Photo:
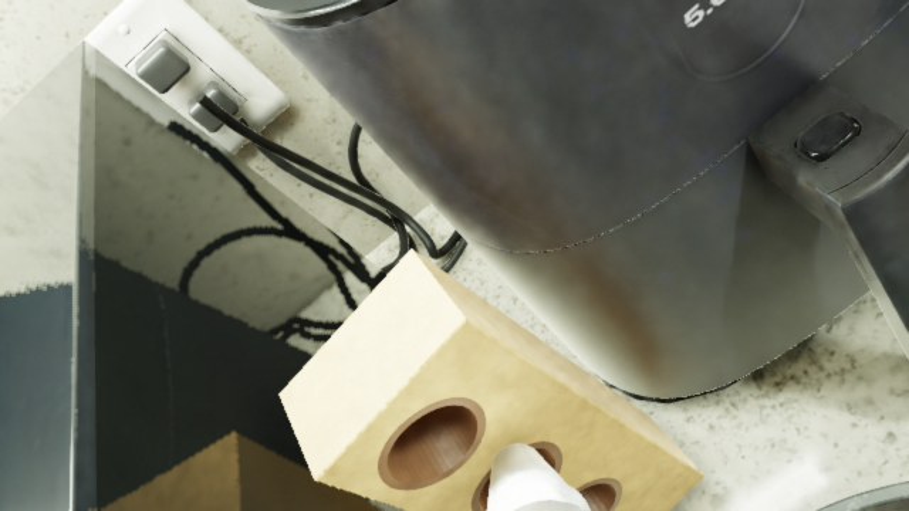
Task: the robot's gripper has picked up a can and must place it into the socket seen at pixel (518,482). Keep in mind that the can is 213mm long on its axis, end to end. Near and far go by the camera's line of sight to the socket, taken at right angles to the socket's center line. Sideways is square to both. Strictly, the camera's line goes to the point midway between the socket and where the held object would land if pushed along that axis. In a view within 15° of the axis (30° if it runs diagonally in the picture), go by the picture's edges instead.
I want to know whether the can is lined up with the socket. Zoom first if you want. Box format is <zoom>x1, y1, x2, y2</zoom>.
<zoom>370, 271, 610, 511</zoom>
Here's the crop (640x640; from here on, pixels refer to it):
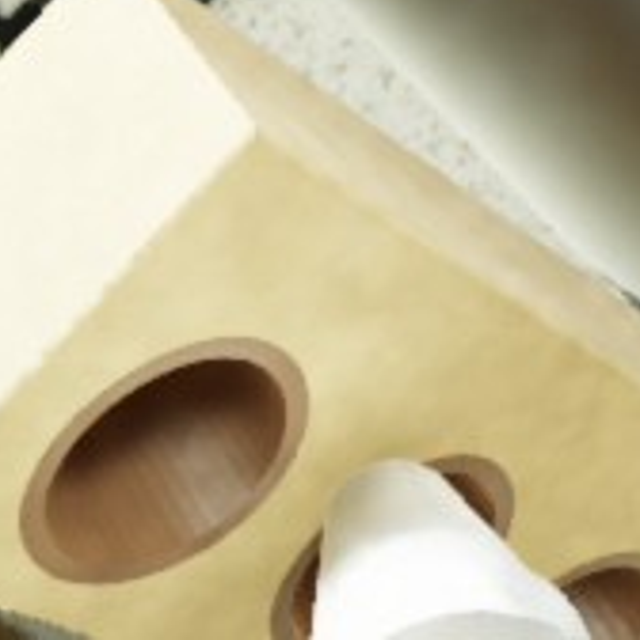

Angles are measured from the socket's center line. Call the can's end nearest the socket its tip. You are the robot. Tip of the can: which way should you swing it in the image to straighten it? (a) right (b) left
b

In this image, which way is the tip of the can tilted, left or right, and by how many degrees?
Right, 10.5 degrees

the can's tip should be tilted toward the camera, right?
yes

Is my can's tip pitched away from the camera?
Yes.

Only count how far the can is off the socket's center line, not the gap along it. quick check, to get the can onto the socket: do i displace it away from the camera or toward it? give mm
away from the camera, 21.0 mm

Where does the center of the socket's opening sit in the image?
(395, 563)

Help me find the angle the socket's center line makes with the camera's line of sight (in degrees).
59.1°

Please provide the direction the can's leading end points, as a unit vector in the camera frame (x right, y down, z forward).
[-0.13, -0.36, 0.92]

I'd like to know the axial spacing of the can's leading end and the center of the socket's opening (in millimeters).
4.0 mm

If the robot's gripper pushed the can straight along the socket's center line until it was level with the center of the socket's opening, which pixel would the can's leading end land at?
(371, 484)

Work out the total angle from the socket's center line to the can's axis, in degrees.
22.9°
